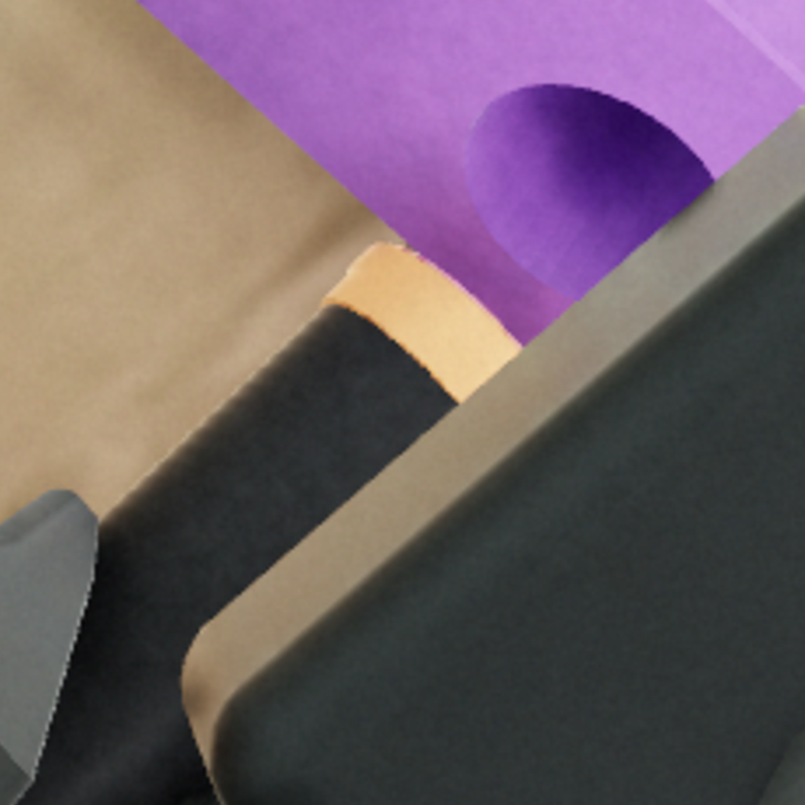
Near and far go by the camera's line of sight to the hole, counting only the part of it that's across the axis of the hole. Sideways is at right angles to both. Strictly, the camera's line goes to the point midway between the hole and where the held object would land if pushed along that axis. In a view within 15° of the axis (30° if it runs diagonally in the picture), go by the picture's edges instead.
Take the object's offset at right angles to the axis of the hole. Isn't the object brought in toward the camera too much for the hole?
No

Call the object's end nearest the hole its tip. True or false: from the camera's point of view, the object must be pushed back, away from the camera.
False

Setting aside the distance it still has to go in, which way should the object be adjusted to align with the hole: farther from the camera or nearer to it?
Nearer

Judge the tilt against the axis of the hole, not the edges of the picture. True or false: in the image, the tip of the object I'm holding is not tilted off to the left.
True

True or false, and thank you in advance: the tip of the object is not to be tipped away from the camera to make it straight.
False

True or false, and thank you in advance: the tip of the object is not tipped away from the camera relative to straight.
True

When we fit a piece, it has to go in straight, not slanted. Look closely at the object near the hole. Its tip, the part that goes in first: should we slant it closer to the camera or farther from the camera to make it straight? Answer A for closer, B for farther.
B

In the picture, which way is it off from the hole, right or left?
left

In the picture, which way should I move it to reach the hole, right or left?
right
